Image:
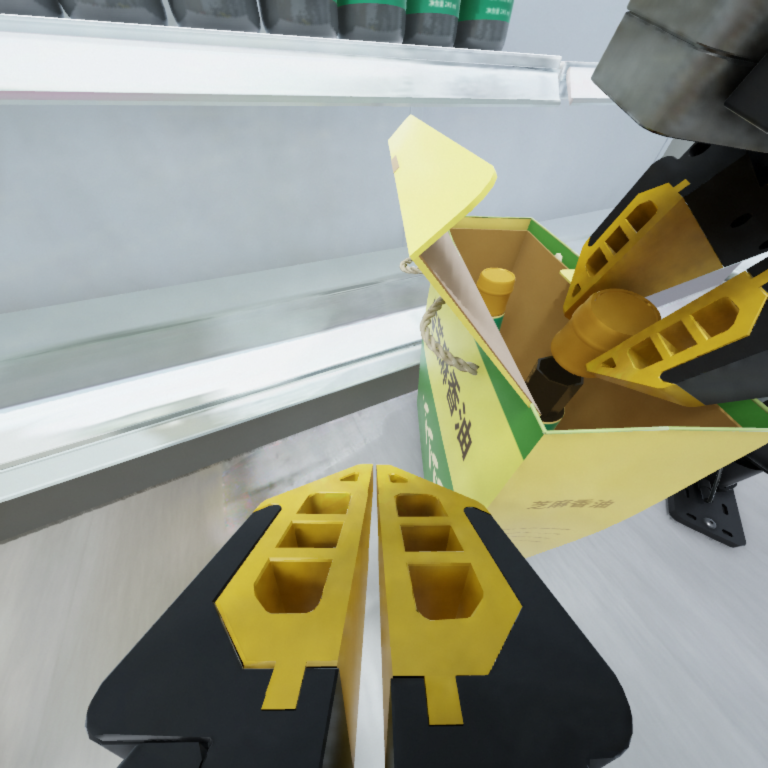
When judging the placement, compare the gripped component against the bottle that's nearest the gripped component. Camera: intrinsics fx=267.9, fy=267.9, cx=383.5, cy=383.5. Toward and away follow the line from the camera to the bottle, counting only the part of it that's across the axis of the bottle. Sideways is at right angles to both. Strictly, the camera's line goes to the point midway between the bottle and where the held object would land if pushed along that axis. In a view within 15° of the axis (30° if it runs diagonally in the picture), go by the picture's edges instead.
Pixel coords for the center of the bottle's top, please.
[560, 370]
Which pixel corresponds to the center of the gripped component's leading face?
[581, 352]
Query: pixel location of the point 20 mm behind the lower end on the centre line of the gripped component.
[605, 330]
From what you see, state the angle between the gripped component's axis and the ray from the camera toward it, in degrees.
47
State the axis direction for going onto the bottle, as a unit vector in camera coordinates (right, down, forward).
[-0.01, 0.68, 0.73]
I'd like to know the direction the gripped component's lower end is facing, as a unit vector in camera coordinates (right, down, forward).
[0.04, 0.48, 0.88]
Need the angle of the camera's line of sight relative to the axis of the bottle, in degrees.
55
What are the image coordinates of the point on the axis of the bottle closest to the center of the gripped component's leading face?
[572, 352]
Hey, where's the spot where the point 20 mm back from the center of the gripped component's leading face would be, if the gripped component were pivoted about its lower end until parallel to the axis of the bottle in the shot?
[602, 323]
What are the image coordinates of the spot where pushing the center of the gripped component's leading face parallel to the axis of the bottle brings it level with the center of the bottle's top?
[568, 370]
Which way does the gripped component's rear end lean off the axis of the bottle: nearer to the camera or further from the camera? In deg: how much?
12° nearer
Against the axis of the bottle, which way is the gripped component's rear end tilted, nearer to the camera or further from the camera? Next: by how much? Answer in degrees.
12° nearer
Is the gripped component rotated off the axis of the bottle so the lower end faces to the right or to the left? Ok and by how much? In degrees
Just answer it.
8° left
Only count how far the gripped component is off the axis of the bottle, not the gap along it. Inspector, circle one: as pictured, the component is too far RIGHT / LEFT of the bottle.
Right
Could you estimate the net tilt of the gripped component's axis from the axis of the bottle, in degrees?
15
